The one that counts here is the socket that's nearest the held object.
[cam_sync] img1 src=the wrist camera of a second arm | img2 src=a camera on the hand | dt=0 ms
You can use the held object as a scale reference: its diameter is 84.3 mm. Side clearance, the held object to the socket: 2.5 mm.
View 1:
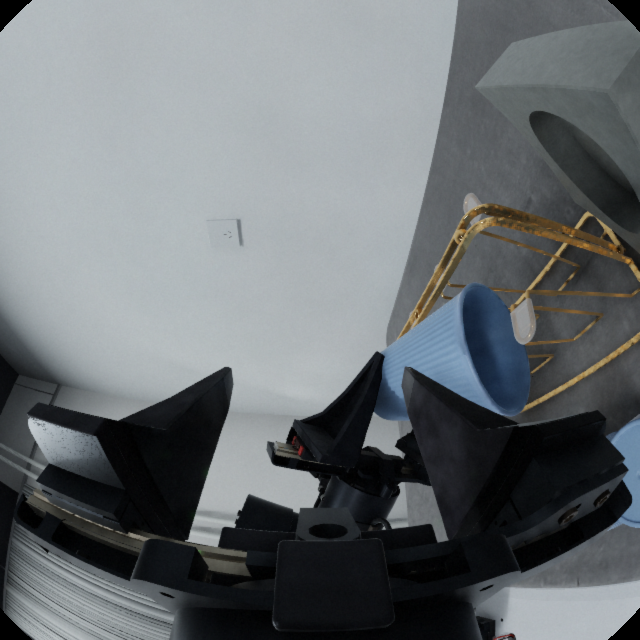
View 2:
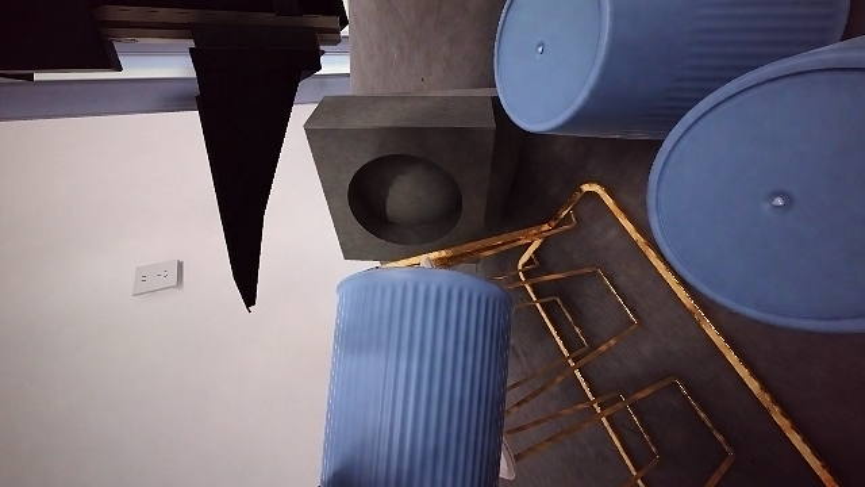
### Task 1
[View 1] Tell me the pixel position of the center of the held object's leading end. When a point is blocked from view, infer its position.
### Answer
(501, 345)

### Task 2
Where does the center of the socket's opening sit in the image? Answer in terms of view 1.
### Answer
(587, 171)

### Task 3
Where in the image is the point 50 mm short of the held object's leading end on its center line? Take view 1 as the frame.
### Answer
(441, 369)

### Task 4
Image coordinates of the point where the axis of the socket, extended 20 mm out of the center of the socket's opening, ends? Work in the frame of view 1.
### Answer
(567, 194)

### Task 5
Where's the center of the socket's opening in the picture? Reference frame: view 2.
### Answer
(405, 205)

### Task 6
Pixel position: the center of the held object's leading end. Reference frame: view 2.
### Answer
(425, 302)

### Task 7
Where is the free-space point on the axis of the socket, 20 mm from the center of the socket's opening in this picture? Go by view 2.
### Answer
(402, 222)

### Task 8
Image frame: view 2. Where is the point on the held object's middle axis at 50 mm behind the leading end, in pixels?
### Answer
(414, 419)

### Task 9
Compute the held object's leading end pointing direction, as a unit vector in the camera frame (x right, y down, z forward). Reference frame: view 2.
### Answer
[0.08, -0.88, 0.47]

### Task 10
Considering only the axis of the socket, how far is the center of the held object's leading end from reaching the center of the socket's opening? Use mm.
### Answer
109.8 mm

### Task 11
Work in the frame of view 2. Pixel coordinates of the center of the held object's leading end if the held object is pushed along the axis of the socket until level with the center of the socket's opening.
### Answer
(435, 173)

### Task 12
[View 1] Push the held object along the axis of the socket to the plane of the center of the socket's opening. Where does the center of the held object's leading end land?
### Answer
(634, 222)

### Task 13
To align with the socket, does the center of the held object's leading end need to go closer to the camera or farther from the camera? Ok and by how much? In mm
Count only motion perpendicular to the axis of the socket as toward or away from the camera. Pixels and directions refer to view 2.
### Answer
Farther, 32.6 mm

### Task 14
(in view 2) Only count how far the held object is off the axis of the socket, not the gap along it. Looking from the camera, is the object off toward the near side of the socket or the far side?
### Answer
Near side

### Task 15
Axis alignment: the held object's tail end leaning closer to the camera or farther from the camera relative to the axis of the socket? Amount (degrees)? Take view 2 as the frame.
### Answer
Farther, 16°

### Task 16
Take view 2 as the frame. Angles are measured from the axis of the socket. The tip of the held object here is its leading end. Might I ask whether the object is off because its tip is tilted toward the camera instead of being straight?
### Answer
Yes

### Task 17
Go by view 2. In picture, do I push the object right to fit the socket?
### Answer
No

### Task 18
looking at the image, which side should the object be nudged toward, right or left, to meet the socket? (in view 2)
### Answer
left
